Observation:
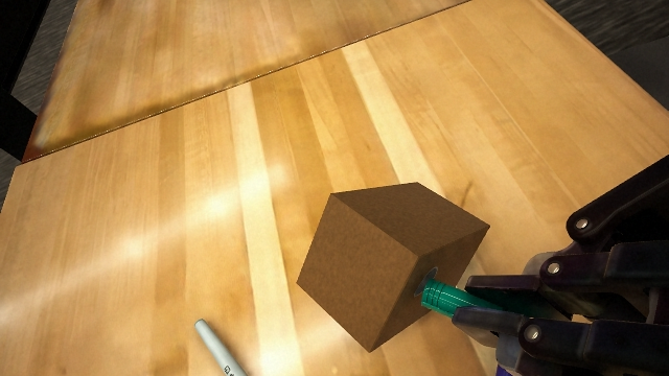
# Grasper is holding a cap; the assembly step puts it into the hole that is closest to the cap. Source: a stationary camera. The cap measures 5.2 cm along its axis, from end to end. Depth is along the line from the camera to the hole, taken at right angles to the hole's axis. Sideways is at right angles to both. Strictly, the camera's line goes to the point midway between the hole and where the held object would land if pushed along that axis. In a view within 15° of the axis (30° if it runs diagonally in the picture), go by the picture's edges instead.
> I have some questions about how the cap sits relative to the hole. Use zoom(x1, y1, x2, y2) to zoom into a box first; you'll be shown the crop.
zoom(350, 240, 460, 350)
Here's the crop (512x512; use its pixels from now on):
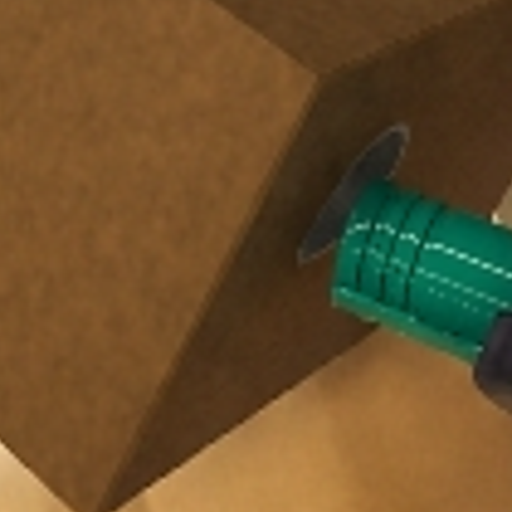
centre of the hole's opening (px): [353, 195]
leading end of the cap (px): [353, 239]
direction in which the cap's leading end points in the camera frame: [-0.84, -0.26, 0.48]
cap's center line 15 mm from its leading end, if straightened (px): [481, 337]
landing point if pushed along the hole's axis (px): [316, 210]
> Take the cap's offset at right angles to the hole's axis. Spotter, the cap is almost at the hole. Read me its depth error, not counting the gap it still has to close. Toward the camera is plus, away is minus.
+8.8 mm
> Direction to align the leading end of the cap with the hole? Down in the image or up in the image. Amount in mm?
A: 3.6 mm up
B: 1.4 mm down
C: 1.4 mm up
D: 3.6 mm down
A
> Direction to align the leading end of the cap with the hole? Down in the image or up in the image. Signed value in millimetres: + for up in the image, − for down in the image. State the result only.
+3.6
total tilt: 16 degrees
